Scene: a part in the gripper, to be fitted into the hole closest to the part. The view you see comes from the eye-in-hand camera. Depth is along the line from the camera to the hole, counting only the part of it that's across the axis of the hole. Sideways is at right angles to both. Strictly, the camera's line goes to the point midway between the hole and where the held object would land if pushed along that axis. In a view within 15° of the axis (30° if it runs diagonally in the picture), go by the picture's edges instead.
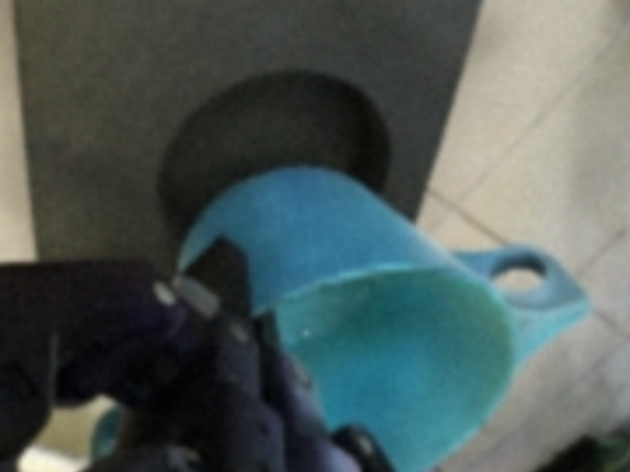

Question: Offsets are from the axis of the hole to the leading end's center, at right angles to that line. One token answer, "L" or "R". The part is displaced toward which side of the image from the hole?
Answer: L
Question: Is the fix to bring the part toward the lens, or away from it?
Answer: Toward the lens, 16.9 mm.
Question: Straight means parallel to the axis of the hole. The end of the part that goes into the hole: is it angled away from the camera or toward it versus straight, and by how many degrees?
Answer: Away from the camera, 3°
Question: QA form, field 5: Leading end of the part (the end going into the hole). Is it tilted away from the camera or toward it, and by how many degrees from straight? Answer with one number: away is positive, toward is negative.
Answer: 3°
